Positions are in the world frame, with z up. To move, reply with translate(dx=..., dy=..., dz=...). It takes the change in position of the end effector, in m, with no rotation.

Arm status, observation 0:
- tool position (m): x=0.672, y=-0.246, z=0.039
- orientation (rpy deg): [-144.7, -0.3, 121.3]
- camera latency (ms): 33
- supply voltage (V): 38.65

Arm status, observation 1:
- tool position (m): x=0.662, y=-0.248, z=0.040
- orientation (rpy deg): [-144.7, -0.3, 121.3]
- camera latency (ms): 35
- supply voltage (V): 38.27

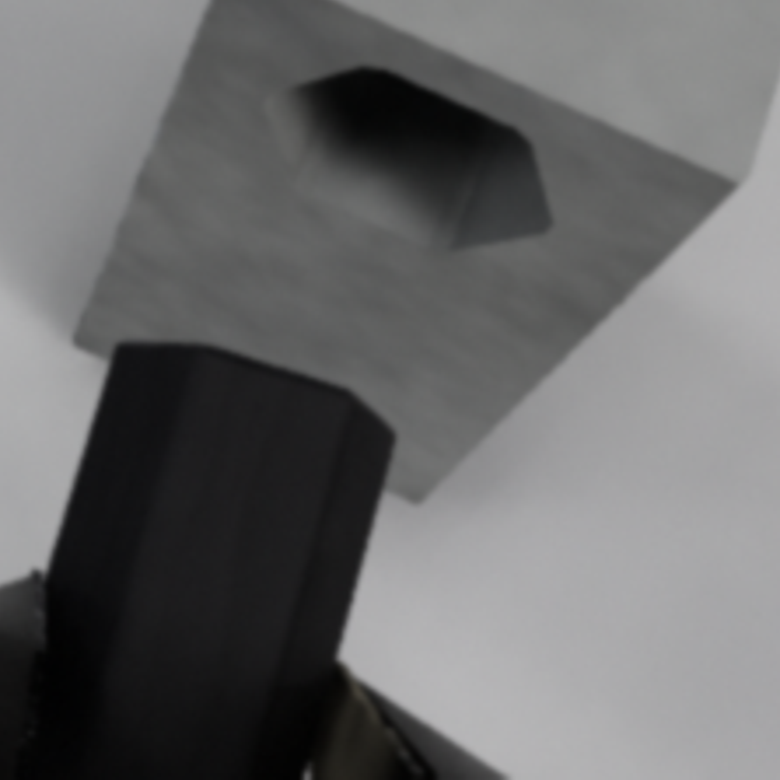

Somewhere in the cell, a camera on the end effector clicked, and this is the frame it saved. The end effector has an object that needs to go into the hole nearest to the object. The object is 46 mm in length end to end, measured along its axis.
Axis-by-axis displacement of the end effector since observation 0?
x=-0.010, y=-0.002, z=0.001
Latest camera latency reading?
35 ms
